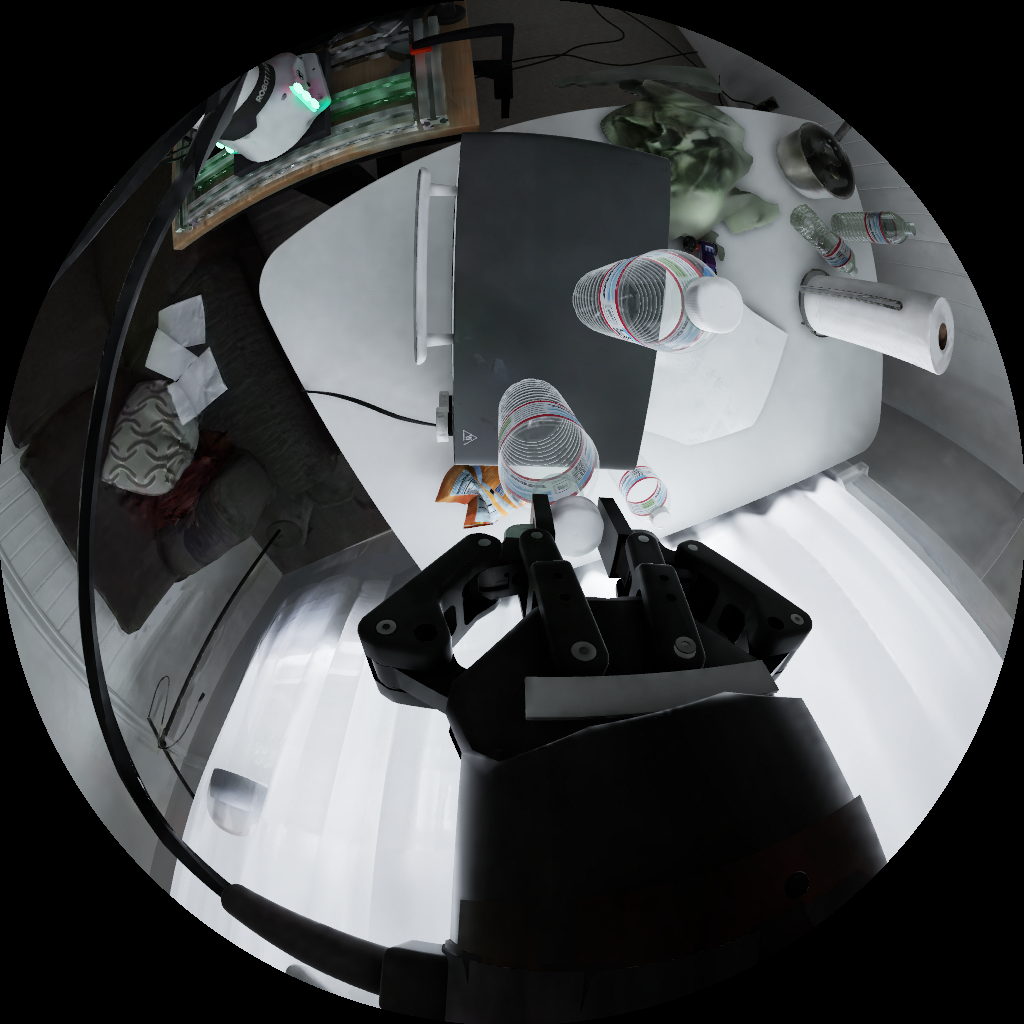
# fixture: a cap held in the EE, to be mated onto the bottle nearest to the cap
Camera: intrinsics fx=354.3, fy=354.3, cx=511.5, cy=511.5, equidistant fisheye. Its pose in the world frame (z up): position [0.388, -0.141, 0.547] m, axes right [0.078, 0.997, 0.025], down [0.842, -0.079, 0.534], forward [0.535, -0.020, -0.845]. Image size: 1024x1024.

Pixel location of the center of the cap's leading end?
[572, 521]
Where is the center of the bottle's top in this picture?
[557, 498]
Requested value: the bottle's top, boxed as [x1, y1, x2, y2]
[531, 474, 583, 520]
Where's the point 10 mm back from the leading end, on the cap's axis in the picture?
[575, 532]
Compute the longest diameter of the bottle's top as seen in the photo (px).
53
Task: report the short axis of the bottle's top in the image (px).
45
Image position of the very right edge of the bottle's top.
[583, 490]
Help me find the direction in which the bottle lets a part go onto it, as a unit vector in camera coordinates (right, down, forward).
[-0.03, -0.53, 0.84]
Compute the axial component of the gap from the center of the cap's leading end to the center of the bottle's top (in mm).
23
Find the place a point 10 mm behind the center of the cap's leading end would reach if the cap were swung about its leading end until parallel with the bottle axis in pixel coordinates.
[576, 534]
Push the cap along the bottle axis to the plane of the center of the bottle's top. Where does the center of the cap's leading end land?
[564, 496]
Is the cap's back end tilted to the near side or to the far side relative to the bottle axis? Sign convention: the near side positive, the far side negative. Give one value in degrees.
5
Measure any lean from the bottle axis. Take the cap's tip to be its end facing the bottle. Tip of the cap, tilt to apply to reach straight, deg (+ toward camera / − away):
5°
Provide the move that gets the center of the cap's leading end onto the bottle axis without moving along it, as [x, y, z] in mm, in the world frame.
[0.6, -3.8, 0.0]
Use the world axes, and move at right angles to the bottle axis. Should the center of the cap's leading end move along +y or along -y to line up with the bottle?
-y
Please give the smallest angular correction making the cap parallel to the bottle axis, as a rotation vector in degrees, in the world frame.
[-1, 4, 0]
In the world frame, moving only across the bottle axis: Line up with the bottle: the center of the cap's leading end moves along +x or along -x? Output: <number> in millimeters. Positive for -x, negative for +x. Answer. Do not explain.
-1
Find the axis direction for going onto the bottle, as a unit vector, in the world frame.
[0.00, 0.00, -1.00]
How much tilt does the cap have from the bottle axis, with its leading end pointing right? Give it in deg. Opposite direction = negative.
0
